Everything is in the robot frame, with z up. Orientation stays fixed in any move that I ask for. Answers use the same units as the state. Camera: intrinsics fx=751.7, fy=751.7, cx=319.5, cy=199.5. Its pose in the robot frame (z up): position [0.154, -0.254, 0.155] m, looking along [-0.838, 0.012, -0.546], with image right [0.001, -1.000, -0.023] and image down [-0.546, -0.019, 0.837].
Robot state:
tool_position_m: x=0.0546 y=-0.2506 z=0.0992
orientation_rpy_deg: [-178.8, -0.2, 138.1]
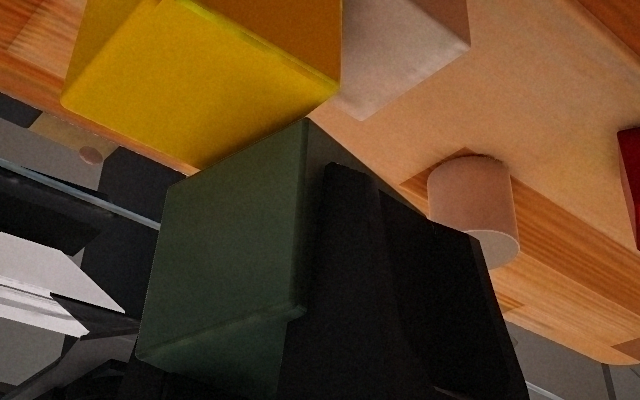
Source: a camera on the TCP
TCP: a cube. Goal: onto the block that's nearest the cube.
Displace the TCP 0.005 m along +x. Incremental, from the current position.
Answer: x=0.0050 y=0.0000 z=0.0000

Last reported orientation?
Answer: [-178.8, -0.2, 138.1]
